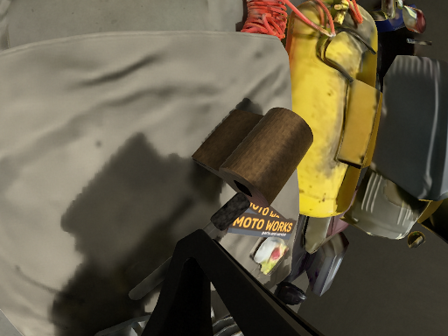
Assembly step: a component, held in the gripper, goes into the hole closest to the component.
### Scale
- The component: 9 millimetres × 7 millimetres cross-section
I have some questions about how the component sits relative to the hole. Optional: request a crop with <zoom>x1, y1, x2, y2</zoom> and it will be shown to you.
<zoom>150, 150, 270, 270</zoom>
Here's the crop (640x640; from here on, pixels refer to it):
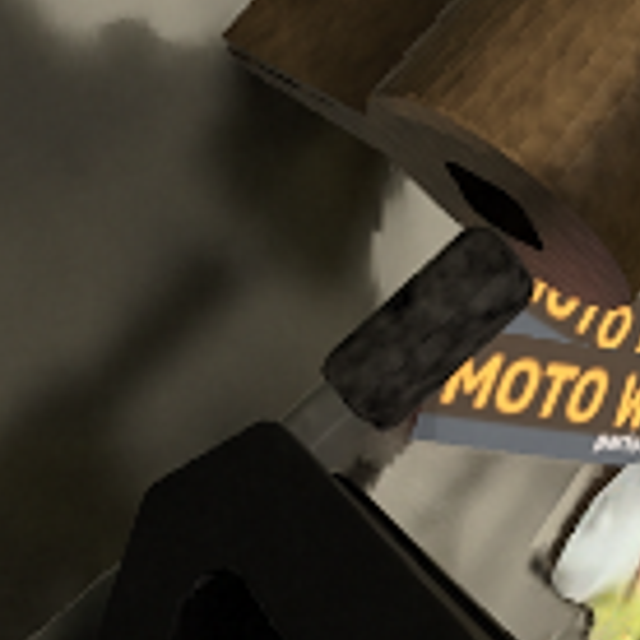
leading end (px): [512, 253]
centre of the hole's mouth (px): [495, 207]
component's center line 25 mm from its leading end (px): [306, 443]
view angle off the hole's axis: 75 degrees
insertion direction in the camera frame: [0.62, -0.73, 0.27]
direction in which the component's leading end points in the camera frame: [0.73, -0.67, 0.11]
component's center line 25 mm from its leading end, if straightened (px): [335, 473]
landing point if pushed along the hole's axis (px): [544, 211]
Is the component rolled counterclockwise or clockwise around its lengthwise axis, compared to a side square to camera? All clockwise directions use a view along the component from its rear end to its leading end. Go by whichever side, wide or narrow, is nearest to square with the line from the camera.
counterclockwise
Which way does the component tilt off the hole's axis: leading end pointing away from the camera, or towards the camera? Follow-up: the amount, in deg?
8 degrees towards
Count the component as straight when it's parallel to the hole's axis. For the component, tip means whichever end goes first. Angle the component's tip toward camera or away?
away
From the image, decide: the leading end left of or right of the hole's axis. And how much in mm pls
4 mm right
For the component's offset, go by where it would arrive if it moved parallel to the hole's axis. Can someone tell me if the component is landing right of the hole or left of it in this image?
It's landing right of it.
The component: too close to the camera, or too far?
Too close
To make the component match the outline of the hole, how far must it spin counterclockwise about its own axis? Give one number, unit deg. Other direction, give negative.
+5
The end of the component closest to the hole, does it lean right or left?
It leans right.
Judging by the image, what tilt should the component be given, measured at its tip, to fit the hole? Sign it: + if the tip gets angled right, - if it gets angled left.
-8°
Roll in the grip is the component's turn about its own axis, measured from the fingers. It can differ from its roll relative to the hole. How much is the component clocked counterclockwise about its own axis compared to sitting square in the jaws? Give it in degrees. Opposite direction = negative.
-18
